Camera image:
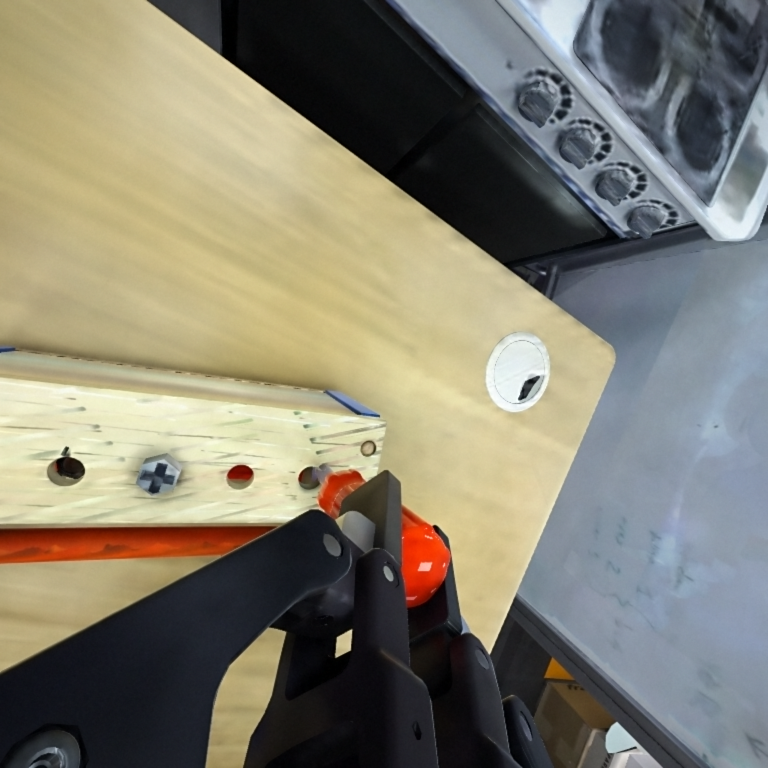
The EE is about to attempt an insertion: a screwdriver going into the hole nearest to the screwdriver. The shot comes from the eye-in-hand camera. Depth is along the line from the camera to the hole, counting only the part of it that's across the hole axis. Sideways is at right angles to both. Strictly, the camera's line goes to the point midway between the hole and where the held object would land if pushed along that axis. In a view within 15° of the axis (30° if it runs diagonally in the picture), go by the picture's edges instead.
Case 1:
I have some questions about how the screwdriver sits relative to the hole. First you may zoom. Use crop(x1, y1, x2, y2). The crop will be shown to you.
crop(280, 410, 380, 510)
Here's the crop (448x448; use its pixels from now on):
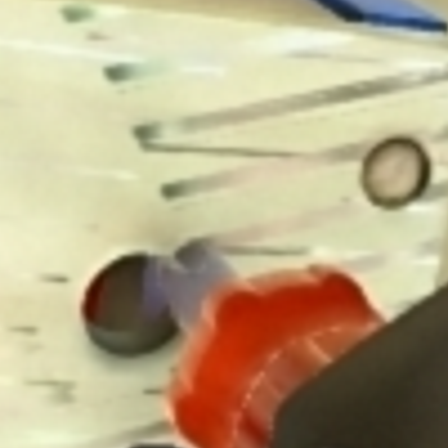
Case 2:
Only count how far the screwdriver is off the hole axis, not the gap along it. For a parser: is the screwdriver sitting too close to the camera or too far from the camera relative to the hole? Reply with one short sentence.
It is too close to the camera.
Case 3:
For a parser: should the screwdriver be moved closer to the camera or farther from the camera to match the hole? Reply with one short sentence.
It should be moved farther from the camera.
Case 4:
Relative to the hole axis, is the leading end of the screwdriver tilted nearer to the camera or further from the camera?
Further
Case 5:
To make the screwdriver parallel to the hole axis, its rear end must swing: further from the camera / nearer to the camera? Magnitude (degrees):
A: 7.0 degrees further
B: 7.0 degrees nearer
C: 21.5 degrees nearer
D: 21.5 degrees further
A
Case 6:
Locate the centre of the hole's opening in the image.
x=136, y=305
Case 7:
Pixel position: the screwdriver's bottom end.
x=176, y=265
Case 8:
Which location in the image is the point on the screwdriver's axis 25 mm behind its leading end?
x=218, y=308
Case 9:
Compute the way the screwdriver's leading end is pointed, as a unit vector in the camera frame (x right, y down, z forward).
[-0.37, -0.01, 0.93]
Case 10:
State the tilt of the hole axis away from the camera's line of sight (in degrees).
24.4
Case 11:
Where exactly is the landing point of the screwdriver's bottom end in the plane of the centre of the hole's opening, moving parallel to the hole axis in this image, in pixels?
x=173, y=261
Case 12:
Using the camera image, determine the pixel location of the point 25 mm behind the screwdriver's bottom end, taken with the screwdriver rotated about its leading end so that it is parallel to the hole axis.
x=220, y=334
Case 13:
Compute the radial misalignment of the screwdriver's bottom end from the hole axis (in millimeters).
7.7
